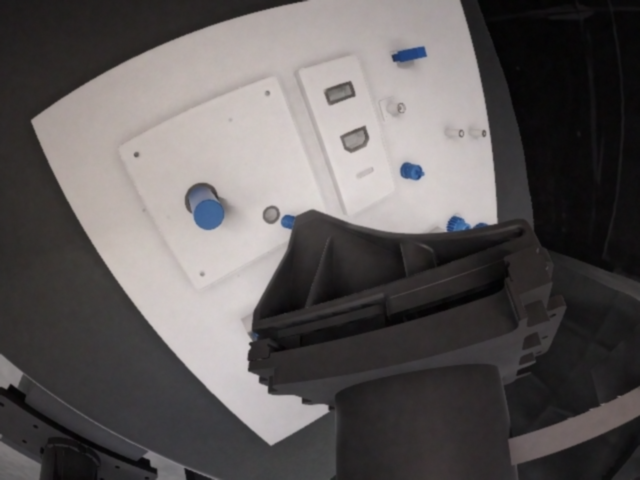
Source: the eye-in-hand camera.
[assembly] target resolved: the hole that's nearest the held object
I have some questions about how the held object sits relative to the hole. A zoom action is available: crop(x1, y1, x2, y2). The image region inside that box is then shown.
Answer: crop(230, 150, 330, 250)
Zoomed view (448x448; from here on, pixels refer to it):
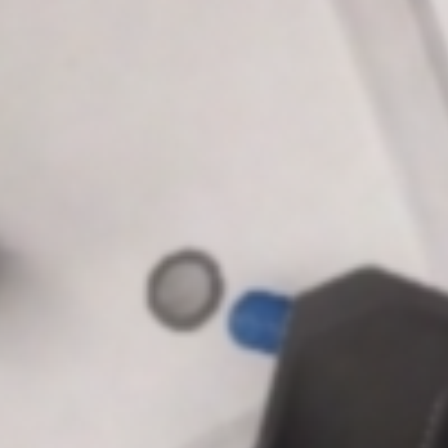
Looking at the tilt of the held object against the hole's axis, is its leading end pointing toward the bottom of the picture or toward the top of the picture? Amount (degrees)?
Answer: Down, 3 deg
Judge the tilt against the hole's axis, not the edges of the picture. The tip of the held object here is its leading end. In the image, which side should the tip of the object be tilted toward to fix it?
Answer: Right
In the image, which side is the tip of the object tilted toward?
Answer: Left
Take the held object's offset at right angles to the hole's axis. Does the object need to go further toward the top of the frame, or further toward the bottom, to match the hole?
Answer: Further toward the bottom
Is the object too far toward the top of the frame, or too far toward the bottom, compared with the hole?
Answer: Too far toward the top
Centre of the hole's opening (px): [185, 290]
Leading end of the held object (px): [251, 318]
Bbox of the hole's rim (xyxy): [158, 262, 212, 318]
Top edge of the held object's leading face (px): [248, 289]
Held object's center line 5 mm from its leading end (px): [273, 324]
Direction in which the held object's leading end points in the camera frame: [-0.69, -0.20, 0.70]
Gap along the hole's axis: 2.4 cm
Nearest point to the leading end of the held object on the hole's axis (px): [238, 331]
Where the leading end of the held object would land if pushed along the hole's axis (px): [197, 278]
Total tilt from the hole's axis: 17 deg
